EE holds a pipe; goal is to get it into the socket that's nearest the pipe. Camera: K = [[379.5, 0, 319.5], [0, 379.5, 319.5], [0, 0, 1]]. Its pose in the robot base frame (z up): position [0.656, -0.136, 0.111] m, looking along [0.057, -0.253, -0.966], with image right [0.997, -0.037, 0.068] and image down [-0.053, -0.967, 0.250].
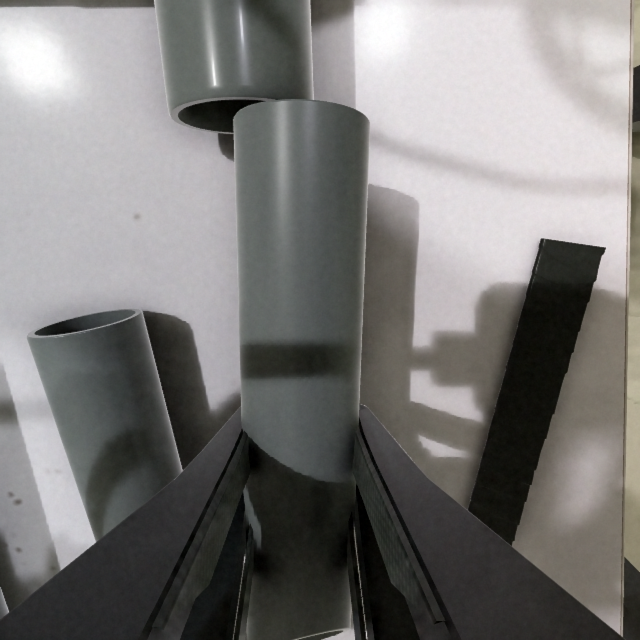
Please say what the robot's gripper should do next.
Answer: Swing the pipe's tail end 3° to the right and 3° further from the camera, pivoting on its leading end. Move the pipe 12.2 mm to the left and 15.2 mm further from the camera. Then push it straight in.
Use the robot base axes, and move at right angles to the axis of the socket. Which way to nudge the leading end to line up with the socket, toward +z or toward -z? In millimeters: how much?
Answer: -z, 14.7 mm
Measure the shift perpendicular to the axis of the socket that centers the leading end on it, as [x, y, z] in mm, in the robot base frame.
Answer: [-12.8, 0.1, -14.7]
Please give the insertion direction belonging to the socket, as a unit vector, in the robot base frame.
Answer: [0.00, 1.00, 0.00]
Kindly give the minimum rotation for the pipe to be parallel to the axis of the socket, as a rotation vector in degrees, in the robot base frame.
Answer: [3, 0, 3]
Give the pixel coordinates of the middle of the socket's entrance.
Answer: (243, 117)
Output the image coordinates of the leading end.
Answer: (302, 123)
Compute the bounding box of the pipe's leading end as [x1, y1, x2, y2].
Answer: [233, 98, 370, 141]
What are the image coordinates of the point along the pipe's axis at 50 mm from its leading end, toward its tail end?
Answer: (300, 367)
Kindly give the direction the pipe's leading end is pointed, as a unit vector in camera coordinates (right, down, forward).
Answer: [0.02, -0.98, -0.20]
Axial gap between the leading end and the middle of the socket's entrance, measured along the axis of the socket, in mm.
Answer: 4.7 mm
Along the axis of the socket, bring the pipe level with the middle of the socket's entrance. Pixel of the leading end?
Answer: (301, 96)
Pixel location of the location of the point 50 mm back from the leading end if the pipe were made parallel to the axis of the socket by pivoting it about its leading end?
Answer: (313, 363)
